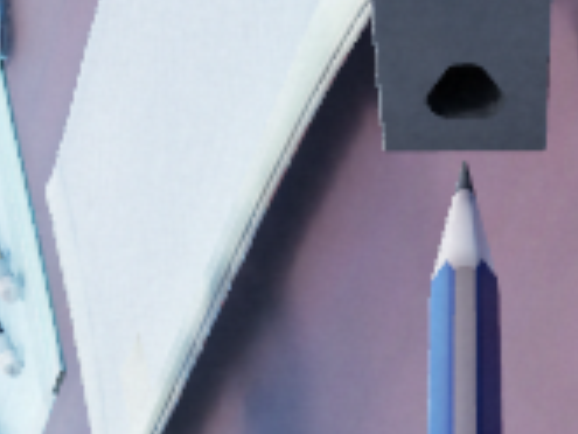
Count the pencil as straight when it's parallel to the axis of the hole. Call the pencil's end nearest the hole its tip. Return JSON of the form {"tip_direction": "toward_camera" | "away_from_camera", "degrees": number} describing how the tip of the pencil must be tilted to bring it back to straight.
{"tip_direction": "toward_camera", "degrees": 8}
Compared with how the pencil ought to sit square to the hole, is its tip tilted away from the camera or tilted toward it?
Away from the camera
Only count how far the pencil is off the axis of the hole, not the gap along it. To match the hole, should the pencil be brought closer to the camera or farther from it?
Closer
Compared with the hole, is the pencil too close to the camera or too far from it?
Too far
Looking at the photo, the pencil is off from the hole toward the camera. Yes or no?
No
